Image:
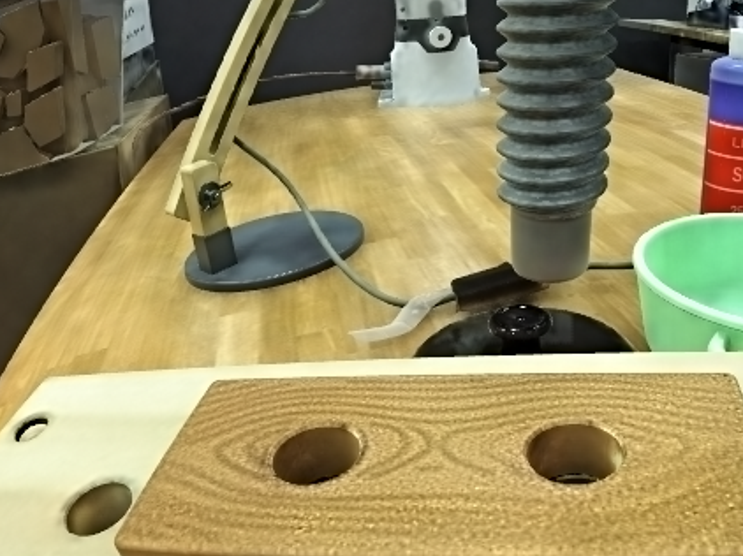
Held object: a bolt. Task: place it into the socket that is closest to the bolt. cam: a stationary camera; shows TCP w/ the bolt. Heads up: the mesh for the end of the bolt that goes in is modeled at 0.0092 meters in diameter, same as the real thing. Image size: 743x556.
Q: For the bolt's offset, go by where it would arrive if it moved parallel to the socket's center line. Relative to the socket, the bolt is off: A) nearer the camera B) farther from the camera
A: A
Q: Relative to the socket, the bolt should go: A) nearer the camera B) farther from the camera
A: B
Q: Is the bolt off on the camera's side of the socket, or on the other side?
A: the camera's side
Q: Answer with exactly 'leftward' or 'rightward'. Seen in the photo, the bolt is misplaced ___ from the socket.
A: leftward
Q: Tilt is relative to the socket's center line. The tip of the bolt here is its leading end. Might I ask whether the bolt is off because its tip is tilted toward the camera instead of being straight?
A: No
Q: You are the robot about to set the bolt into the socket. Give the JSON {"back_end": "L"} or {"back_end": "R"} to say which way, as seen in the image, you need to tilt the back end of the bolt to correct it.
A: {"back_end": "L"}
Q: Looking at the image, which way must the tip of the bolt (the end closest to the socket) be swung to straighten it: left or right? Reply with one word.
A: right
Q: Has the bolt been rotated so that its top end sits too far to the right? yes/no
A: yes
